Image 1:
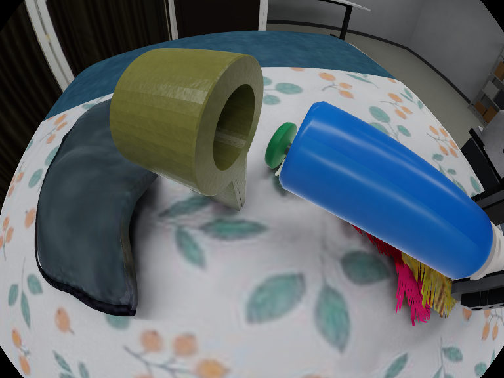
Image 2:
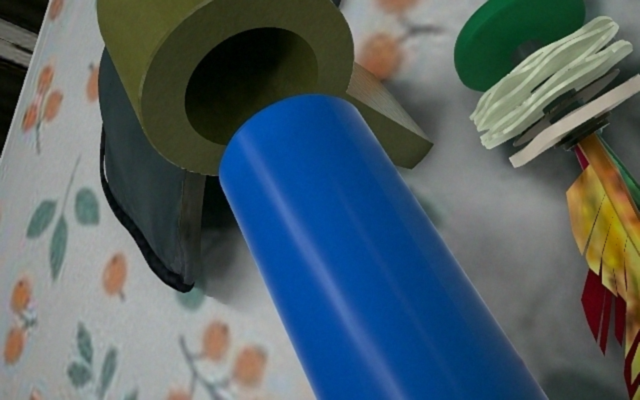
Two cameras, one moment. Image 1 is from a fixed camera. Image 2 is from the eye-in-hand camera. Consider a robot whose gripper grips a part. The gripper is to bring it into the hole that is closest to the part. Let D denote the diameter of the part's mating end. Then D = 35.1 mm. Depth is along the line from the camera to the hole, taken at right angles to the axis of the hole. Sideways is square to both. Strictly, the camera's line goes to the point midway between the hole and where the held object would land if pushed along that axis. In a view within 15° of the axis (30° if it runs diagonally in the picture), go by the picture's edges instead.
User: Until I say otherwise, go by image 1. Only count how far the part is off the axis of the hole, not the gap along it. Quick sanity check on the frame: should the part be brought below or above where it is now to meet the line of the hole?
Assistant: Below
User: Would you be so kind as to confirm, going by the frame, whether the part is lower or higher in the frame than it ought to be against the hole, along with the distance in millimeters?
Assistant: Higher, 2.2 mm
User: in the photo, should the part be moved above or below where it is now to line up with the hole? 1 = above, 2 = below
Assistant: 2
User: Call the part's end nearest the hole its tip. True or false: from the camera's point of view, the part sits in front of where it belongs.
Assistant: True
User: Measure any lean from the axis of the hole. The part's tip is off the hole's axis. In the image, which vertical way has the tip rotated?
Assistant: Up
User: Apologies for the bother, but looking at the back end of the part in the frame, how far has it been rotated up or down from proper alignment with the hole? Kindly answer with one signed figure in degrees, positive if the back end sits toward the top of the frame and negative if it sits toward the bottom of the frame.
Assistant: -6°
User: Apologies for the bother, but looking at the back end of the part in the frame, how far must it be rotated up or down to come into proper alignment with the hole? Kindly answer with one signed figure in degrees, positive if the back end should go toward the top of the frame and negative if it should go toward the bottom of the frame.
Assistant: +6°
